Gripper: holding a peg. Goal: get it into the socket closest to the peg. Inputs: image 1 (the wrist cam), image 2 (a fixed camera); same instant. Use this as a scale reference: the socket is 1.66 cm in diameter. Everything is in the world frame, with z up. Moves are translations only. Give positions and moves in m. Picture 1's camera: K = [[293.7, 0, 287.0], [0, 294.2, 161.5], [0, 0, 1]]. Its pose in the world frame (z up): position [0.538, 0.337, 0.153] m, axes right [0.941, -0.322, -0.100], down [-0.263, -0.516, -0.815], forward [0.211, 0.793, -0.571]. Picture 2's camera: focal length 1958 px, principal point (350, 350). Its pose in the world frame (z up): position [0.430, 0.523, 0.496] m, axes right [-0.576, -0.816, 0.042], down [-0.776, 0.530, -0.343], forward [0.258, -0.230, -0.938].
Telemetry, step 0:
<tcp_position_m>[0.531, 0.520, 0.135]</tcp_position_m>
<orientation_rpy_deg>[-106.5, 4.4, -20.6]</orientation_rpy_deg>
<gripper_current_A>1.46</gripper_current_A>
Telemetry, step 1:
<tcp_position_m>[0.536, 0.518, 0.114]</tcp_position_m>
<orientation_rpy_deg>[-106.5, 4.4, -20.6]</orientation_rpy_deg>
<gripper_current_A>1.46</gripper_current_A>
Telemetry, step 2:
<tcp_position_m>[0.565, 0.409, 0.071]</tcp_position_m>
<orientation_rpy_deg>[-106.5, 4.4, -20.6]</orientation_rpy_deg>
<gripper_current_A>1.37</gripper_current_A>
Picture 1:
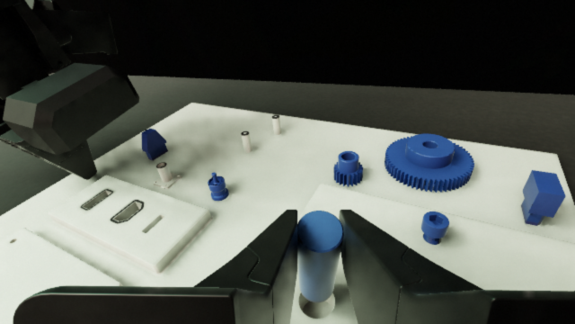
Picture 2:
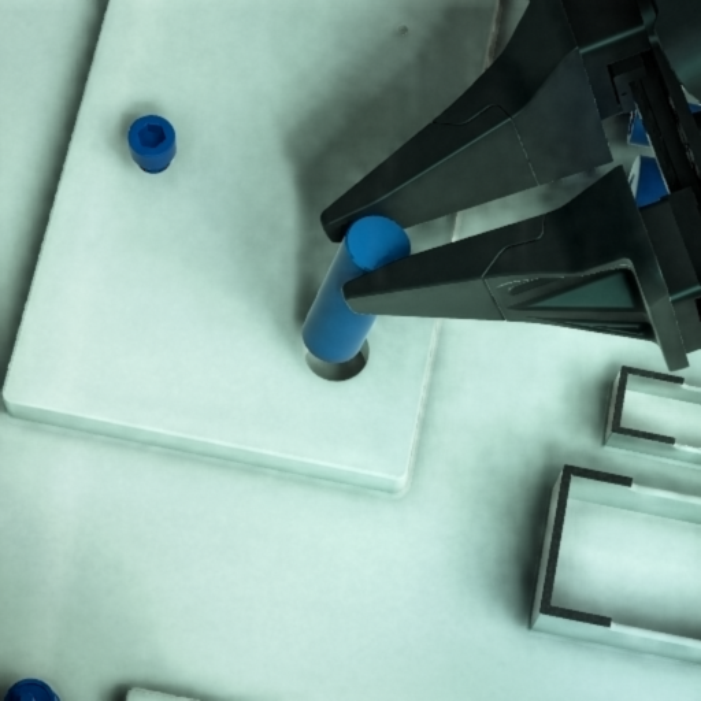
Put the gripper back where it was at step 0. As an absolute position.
[0.531, 0.520, 0.135]
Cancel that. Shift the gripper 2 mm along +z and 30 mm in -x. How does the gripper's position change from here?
[-0.030, 0.000, 0.002]
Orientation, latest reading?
[-106.5, 4.4, -20.6]
